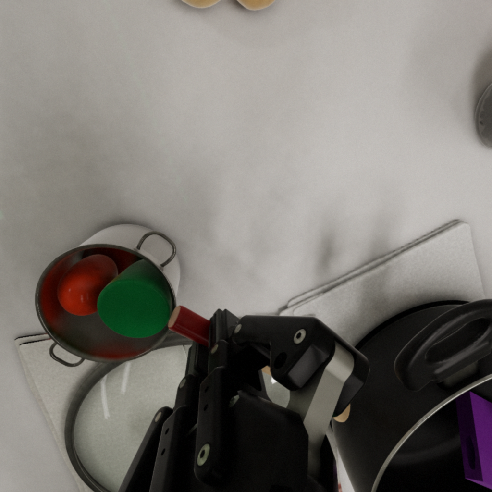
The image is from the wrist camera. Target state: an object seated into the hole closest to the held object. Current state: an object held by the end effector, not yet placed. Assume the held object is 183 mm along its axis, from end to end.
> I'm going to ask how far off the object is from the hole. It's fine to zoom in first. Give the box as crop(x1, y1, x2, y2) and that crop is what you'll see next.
crop(292, 292, 492, 492)
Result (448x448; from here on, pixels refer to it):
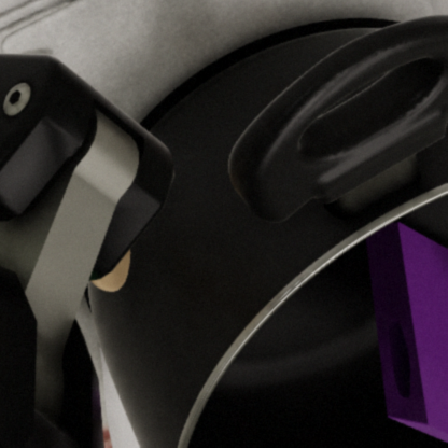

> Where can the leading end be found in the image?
(127, 256)

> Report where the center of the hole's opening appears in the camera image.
(400, 357)

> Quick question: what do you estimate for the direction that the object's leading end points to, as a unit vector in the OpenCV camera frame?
[0.71, 0.53, 0.45]

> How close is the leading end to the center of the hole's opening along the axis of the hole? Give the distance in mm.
166 mm

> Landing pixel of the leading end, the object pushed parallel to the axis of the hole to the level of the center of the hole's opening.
(400, 380)

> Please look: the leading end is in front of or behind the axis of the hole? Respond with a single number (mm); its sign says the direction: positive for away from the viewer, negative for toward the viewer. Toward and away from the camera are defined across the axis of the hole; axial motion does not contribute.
-1

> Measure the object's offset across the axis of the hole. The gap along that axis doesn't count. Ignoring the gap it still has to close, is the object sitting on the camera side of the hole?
Yes

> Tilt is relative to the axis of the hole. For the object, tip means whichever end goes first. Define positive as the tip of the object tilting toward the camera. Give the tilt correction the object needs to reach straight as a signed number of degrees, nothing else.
13

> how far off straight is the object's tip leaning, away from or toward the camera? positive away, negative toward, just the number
+13°

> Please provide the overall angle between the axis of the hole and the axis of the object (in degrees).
13°
